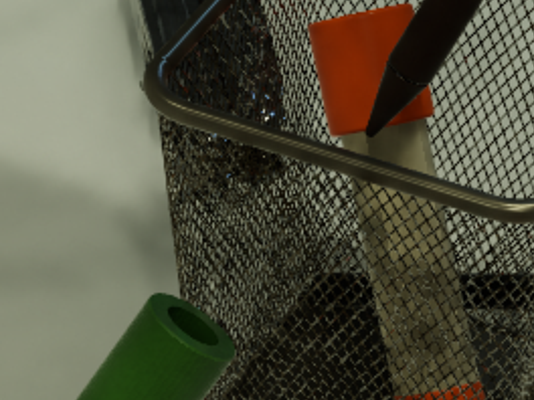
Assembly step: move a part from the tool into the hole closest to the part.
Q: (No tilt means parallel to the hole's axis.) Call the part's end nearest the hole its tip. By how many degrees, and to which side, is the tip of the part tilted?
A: 4° to the right

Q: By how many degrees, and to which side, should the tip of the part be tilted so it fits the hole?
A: 4° to the left

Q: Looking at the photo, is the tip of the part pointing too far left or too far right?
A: It's pointing too far right.

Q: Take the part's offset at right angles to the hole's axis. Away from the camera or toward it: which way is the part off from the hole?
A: away

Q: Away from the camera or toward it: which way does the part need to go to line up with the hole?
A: toward

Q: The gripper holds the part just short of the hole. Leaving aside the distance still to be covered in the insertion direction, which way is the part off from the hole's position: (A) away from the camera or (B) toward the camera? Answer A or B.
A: A

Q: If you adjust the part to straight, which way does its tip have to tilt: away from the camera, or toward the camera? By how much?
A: Toward the camera, 5 degrees

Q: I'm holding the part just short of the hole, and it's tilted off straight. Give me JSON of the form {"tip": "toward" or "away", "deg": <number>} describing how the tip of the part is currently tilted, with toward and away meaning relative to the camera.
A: {"tip": "away", "deg": 5}

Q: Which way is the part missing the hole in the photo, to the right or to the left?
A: It's missing it to the right.
